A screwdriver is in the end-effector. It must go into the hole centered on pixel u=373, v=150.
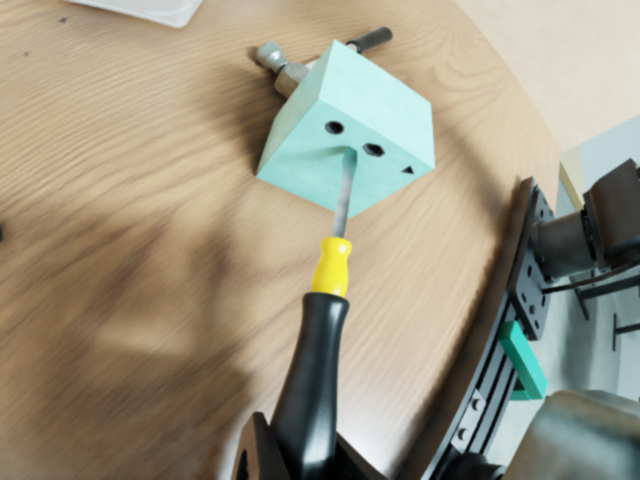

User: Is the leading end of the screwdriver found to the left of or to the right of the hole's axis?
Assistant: left
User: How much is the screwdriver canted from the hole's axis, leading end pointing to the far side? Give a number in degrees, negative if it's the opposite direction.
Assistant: -4
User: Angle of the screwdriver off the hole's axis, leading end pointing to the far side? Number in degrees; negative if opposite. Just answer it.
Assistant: -4
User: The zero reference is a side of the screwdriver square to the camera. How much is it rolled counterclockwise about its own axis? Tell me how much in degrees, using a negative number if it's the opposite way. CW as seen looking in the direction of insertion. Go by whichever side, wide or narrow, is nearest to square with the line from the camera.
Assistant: -34
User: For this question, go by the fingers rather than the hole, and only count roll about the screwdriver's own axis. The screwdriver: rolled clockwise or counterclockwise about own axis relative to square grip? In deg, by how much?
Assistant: 6° clockwise
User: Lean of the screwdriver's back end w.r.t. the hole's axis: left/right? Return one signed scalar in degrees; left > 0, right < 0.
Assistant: 1
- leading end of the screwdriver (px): (352, 148)
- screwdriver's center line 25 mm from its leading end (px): (344, 195)
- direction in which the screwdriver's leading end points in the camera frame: [0.18, -0.92, 0.35]
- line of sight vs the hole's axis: 49°
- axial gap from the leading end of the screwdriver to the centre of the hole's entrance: 1.2 mm
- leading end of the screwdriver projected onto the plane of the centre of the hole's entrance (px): (352, 146)
